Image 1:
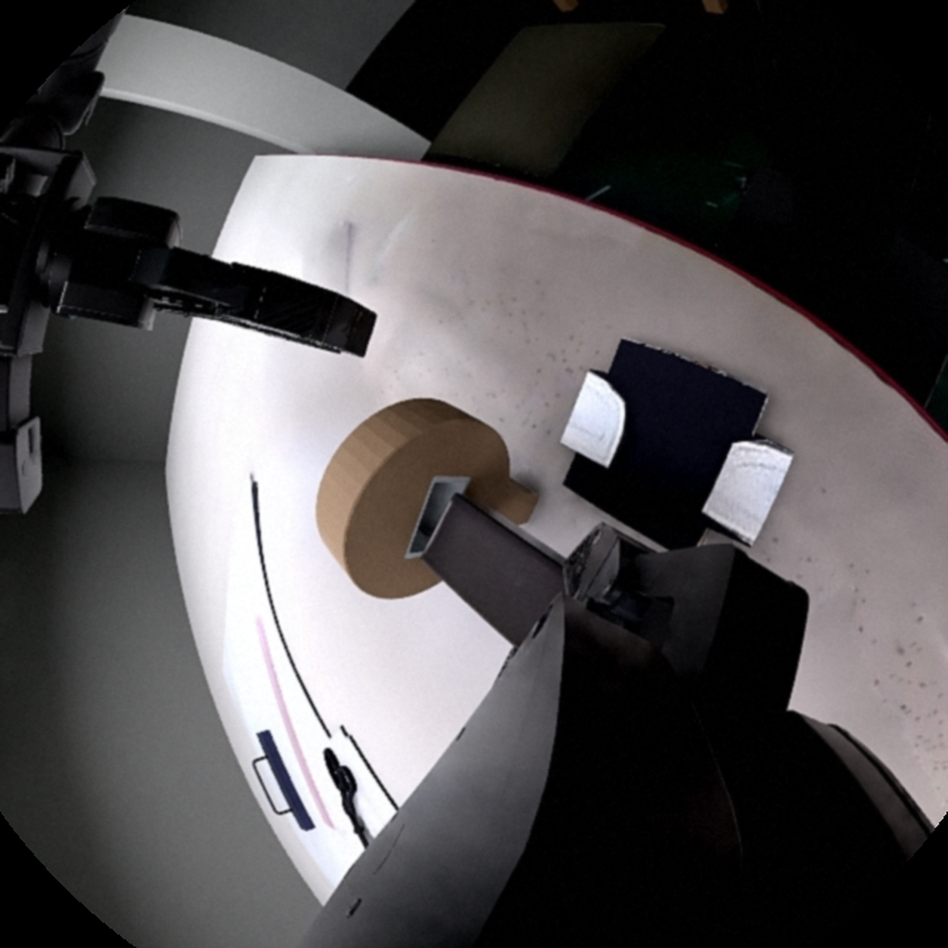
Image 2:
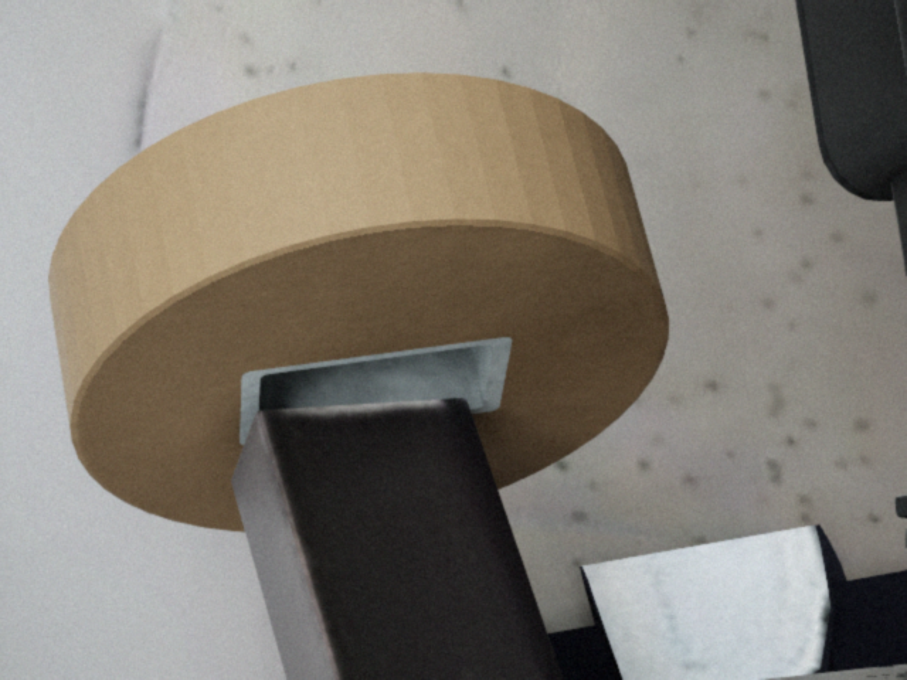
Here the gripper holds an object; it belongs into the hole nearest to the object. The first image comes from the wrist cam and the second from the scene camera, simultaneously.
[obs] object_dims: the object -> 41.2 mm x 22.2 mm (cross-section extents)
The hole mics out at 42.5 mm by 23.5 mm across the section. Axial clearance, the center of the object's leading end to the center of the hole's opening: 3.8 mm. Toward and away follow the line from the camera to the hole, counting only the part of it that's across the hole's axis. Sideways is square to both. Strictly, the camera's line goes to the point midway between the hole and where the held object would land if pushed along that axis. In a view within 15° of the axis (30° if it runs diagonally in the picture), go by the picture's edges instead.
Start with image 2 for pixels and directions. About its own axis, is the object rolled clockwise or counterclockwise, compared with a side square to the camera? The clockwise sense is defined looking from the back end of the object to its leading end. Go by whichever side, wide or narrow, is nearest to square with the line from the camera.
Clockwise
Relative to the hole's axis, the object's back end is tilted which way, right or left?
Right
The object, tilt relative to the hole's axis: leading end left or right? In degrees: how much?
5° left
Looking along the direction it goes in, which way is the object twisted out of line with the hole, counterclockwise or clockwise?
It's twisted 13° clockwise out of line.
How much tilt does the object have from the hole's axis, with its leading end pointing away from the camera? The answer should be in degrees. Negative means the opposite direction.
+5
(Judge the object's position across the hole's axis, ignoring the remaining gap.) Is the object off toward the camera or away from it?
away
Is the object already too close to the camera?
No
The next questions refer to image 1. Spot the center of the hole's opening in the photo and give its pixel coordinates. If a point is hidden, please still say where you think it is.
(437, 518)
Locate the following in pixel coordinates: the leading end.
(450, 529)
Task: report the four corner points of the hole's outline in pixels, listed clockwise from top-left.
(434, 482), (466, 482), (440, 548), (408, 553)
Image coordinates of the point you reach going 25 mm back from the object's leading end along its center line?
(479, 552)
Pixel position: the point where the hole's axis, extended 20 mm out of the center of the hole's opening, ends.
(462, 538)
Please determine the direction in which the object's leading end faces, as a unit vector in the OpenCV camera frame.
[-0.62, -0.39, 0.68]
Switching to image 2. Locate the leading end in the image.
(348, 437)
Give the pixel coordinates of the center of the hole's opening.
(374, 392)
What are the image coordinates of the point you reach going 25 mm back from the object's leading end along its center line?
(383, 549)
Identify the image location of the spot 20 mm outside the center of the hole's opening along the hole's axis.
(395, 488)
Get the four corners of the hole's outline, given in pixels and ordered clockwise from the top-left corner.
(260, 375), (494, 343), (482, 407), (257, 439)
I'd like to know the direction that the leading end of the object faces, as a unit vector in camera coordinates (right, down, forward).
[-0.27, -0.78, 0.56]
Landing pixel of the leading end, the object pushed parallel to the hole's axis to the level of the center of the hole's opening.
(344, 419)
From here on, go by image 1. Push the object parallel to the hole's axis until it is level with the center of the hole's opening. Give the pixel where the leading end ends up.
(445, 525)
